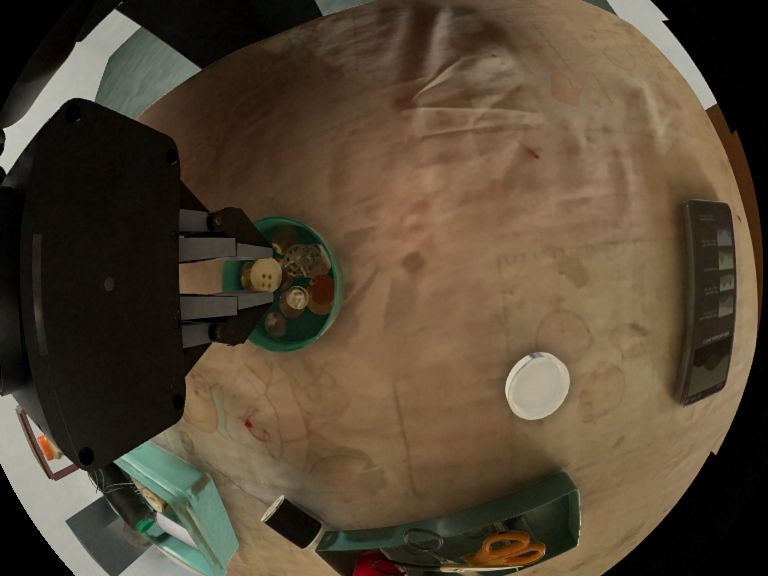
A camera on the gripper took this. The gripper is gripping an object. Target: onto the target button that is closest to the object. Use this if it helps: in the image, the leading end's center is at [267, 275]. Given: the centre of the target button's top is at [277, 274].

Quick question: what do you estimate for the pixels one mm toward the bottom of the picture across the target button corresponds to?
1.5
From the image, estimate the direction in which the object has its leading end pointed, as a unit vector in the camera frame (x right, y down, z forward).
[-0.05, -0.05, 1.00]
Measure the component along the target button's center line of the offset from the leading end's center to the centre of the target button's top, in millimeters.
27
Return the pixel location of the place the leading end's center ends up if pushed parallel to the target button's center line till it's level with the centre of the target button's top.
[289, 273]
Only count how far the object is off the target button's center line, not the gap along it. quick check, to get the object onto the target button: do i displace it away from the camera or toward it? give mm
away from the camera, 9 mm
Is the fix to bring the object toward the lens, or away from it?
Away from the lens, 9 mm.
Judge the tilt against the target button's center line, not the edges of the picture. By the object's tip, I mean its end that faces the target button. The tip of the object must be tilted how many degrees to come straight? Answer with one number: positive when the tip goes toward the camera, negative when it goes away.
+12°
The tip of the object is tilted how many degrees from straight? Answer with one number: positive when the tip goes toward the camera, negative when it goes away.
-12°
